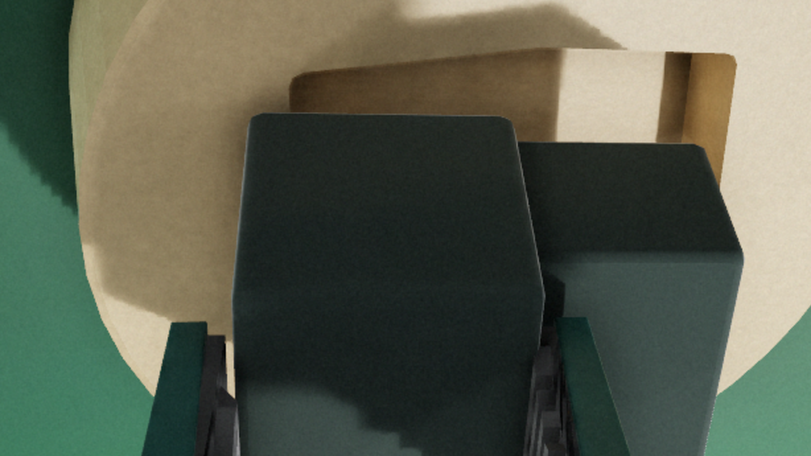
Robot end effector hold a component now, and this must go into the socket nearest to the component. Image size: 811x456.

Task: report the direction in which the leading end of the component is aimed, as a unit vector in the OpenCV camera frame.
[-0.12, -0.56, 0.82]

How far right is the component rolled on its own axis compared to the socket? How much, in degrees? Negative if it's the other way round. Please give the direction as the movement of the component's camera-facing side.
2

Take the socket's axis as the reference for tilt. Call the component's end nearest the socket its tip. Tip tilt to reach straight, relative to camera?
4° toward the camera.

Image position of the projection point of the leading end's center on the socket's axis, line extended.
(536, 232)

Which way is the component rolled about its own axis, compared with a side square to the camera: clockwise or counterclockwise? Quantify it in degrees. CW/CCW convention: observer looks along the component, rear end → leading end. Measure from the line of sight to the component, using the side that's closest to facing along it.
clockwise, 9°

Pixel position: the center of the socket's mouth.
(518, 195)

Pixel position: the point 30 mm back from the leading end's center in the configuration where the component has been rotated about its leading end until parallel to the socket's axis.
(534, 388)

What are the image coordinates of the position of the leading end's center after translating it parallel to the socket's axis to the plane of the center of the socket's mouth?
(458, 211)

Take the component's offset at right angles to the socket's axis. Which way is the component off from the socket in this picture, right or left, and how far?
Left, 9 mm

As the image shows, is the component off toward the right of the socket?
No

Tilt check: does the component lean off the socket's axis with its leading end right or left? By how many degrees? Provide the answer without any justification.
right, 10°

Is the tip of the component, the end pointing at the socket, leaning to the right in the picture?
Yes
